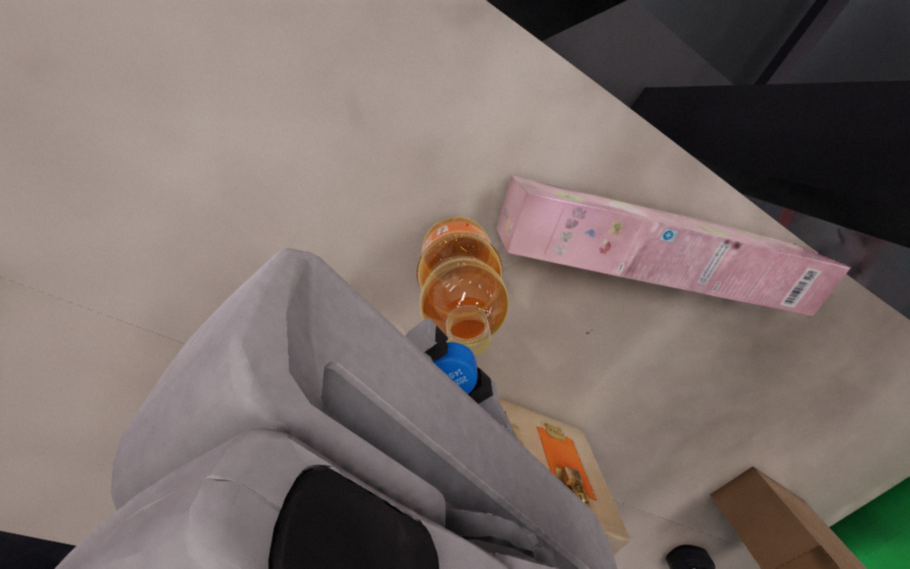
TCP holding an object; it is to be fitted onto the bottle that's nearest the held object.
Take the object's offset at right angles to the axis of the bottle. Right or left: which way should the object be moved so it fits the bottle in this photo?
right
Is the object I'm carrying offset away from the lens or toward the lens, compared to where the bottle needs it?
It's offset away from the lens.
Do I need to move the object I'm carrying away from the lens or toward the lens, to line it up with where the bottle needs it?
I need to move it toward the lens.
